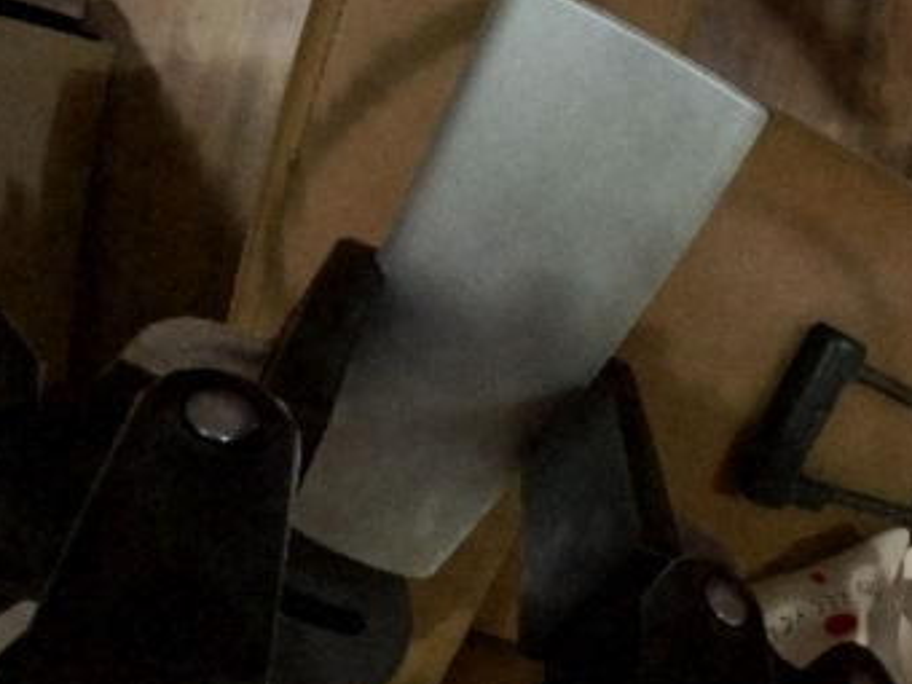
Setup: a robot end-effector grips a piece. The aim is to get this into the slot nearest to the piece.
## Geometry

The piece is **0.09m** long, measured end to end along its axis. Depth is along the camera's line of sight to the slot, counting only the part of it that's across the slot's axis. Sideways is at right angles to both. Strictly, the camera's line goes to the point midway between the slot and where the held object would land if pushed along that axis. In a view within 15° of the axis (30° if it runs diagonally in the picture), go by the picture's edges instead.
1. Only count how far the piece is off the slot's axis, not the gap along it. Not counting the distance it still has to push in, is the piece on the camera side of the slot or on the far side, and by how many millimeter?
On the far side, 1.7 mm.
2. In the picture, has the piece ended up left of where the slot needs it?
No
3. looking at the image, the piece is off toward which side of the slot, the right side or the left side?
the right side
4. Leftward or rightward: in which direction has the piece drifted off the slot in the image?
Rightward
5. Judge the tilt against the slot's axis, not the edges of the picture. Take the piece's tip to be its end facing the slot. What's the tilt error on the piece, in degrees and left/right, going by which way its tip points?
2° right
